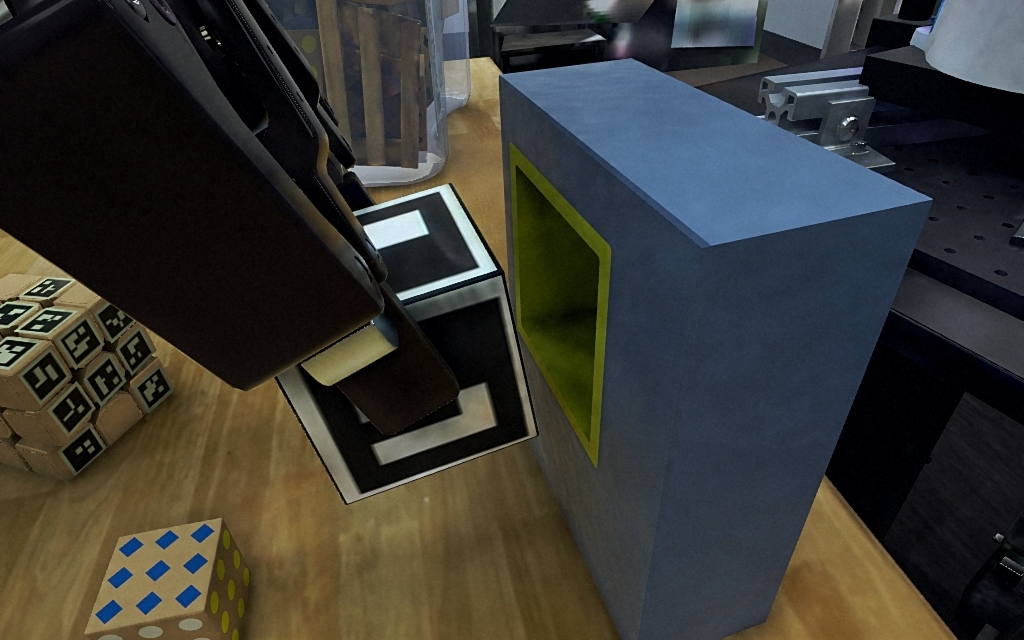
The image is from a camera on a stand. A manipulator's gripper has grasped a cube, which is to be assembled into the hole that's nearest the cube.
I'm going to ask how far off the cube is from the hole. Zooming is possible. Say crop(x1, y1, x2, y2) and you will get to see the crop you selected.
crop(230, 0, 760, 530)
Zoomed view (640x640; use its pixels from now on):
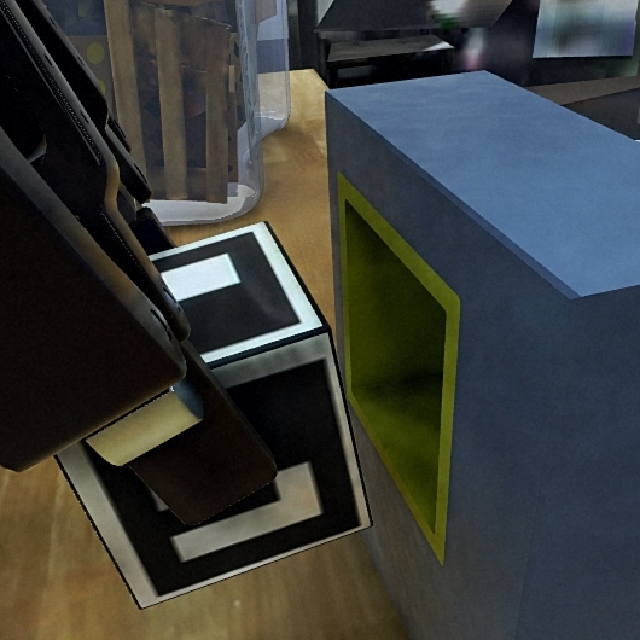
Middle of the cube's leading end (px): (319,368)
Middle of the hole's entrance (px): (388,361)
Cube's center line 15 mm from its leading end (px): (260,387)
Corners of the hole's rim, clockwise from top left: (344,197), (446,311), (434,536), (351,392)
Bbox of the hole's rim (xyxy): [344, 197, 446, 536]
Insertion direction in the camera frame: [0.95, -0.21, 0.23]
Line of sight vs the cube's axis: 83 degrees

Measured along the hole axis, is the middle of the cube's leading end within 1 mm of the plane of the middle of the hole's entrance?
No
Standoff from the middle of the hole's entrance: 14.7 mm
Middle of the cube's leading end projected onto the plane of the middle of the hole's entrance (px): (377,355)

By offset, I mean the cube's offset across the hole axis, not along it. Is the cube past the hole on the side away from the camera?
Yes

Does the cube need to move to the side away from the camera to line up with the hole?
No

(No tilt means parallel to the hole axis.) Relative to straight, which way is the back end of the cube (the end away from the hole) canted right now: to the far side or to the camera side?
Far side

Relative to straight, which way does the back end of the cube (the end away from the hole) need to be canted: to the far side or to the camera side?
Camera side

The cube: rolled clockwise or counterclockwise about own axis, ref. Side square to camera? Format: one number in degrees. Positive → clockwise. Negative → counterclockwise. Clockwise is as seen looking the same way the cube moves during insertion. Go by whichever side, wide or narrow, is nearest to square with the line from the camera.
35

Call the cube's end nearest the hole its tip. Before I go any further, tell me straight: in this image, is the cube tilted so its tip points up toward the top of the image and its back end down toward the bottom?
Yes

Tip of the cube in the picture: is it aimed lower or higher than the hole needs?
higher
